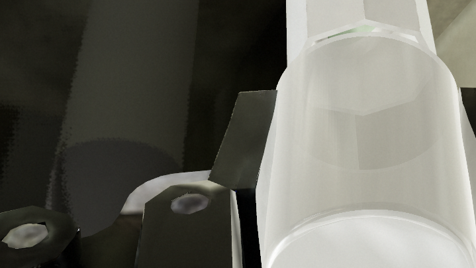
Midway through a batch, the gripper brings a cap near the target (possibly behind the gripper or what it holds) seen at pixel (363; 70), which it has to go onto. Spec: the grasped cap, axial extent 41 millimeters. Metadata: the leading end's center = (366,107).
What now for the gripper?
Tilt the cap's tail end 2.8° right and 13.1° away from the camera, pivoting on its leading end. Then slide it straight on.
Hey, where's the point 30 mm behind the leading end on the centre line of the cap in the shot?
(370,229)
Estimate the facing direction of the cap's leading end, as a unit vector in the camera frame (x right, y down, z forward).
[-0.04, -0.57, 0.82]
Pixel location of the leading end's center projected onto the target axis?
(366,102)
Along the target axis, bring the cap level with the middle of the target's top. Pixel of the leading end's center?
(363,76)
